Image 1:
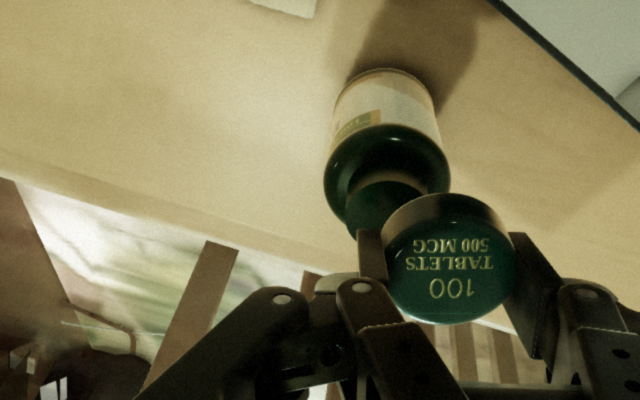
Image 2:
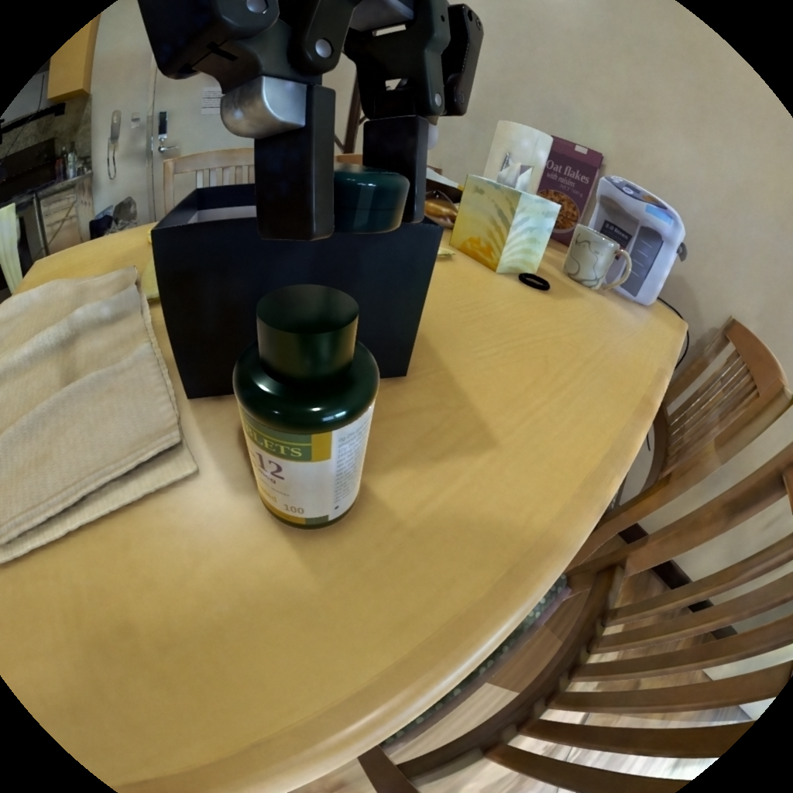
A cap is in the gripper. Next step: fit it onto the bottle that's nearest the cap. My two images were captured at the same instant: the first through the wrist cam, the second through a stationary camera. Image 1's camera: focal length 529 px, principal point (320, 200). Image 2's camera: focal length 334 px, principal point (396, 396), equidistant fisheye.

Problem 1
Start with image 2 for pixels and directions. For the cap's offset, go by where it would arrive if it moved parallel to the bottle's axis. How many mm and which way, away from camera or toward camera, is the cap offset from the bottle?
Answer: 15.5 mm away from the camera.
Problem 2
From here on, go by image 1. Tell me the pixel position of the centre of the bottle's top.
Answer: (388, 218)
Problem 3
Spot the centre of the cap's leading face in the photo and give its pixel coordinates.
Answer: (441, 246)
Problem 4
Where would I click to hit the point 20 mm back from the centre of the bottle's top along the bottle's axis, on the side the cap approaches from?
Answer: (389, 251)
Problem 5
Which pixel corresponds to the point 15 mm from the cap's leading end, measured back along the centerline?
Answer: (447, 276)
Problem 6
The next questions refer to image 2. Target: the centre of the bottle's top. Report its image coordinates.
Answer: (307, 305)
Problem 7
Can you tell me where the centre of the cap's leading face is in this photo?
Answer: (336, 216)
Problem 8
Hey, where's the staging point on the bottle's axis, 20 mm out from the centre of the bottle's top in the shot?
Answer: (311, 241)
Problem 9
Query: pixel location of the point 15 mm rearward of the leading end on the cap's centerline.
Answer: (343, 169)
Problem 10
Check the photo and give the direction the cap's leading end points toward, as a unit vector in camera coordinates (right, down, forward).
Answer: [-0.19, 0.72, 0.67]
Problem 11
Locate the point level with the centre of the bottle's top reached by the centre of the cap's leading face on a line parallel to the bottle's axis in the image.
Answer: (329, 285)
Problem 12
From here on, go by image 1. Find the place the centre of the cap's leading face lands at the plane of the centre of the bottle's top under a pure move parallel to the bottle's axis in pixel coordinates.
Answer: (434, 205)
